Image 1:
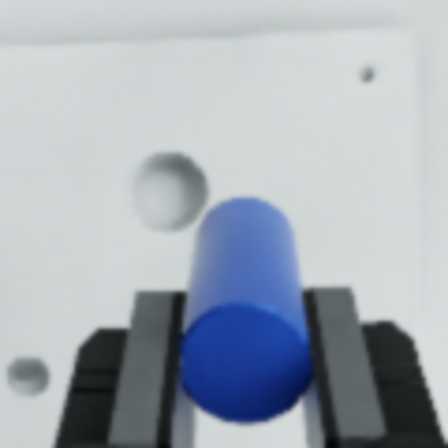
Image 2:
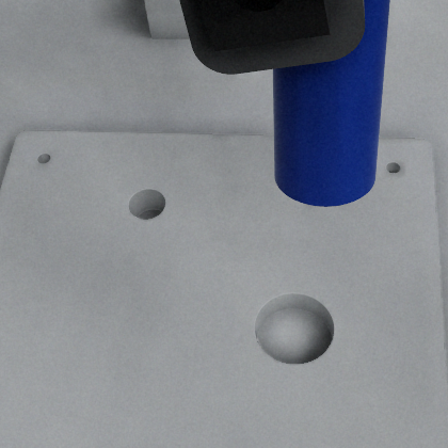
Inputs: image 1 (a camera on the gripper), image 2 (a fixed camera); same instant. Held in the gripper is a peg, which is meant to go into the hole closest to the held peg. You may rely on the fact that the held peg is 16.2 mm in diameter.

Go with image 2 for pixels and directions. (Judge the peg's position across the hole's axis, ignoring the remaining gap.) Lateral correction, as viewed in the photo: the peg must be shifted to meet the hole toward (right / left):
Left
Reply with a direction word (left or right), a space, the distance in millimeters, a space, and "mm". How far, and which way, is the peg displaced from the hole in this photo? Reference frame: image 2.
right 5 mm
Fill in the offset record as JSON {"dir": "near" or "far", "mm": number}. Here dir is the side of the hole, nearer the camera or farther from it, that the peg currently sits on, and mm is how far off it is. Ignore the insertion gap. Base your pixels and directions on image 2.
{"dir": "near", "mm": 1}
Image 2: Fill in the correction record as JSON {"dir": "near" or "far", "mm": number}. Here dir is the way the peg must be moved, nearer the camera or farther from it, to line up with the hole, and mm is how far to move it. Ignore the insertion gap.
{"dir": "far", "mm": 1}
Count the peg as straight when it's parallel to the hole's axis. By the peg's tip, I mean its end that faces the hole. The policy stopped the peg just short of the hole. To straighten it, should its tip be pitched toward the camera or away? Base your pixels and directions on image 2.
Its tip should be pitched away from the camera.
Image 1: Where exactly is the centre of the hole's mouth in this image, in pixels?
(167, 193)
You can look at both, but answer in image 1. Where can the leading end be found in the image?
(245, 244)
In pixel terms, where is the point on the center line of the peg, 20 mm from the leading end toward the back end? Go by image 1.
(244, 286)
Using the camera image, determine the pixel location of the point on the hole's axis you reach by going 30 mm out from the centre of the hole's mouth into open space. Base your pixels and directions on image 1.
(199, 231)
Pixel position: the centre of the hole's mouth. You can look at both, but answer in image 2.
(294, 327)
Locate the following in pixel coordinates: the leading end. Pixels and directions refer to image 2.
(324, 177)
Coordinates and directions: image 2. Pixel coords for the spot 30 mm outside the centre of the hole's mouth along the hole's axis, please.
(294, 256)
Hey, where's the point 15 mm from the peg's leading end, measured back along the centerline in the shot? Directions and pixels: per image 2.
(327, 98)
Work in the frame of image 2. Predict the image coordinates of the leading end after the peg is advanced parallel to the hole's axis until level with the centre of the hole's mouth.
(316, 334)
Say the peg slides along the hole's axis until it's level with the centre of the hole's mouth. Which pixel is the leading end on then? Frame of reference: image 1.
(173, 169)
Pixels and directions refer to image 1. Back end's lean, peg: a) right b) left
b
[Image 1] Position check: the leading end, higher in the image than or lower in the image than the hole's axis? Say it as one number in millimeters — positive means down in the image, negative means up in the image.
-5
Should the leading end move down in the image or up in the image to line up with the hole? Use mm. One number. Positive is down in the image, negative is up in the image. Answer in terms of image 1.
5
